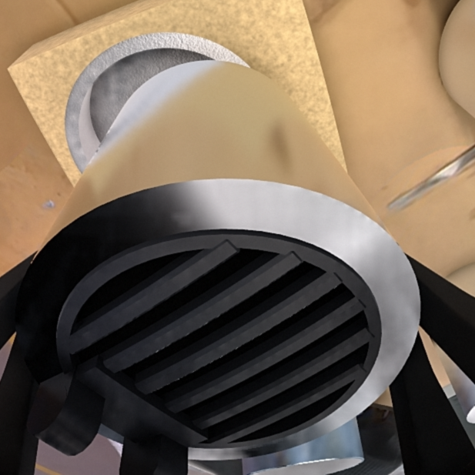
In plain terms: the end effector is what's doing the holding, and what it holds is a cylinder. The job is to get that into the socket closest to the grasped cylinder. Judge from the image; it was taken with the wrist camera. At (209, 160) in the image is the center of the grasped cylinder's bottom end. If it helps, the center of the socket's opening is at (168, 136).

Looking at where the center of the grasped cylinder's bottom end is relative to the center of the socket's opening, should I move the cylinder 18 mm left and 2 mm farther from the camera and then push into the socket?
Not yet. Tilt the cylinder's back end 10 degrees farther from the camera, pivoting on its leading end. Then make that move, and slide it straight in.
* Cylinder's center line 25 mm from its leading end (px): (211, 186)
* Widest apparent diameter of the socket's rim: 182 px
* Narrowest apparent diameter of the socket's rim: 160 px
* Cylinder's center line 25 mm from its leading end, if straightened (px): (211, 196)
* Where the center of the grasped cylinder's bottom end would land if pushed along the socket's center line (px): (208, 133)
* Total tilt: 10 degrees
